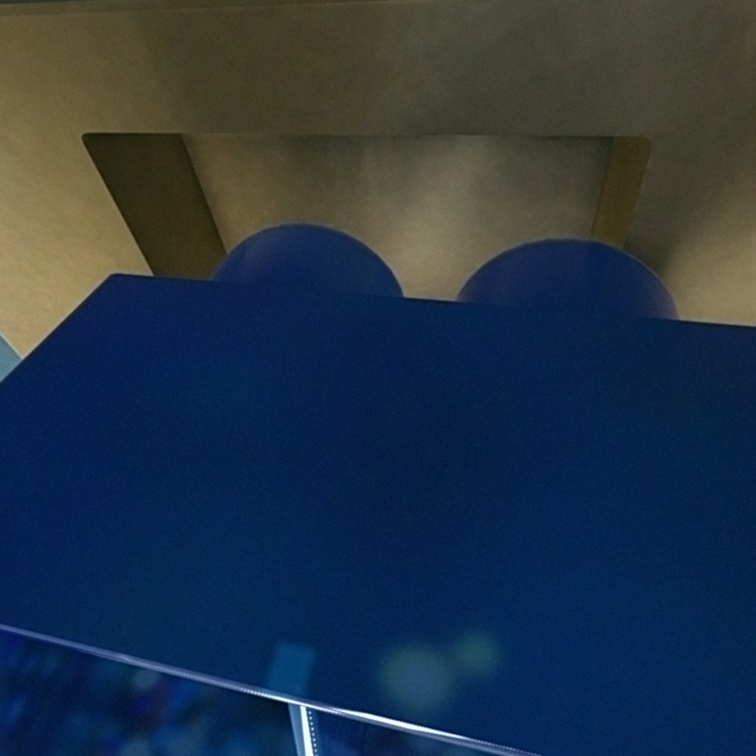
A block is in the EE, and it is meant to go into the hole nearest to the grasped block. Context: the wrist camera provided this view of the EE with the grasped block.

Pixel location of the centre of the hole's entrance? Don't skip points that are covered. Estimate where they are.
(365, 314)

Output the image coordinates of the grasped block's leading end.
(428, 404)

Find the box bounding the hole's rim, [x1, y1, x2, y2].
[77, 132, 655, 440]

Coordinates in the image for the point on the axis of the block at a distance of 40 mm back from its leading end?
(373, 668)

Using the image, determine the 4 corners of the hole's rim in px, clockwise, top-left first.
(77, 132), (655, 136), (566, 440), (221, 402)

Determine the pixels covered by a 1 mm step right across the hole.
6.5

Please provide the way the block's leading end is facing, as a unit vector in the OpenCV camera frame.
[0.26, -0.56, 0.79]

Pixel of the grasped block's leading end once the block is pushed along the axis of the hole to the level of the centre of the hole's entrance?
(437, 339)

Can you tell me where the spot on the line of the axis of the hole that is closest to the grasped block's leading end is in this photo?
(352, 378)

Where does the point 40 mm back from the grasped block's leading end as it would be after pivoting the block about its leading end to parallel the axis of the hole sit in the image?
(388, 714)

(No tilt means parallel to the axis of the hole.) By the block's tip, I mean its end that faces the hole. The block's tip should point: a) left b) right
a

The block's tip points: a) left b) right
b

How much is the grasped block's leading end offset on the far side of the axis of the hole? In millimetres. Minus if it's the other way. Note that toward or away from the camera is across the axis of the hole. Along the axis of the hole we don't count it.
+3.5

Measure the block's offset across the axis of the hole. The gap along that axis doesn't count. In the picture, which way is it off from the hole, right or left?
right

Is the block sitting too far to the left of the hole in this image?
No

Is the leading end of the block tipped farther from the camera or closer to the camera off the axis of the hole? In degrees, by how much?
farther, 19°
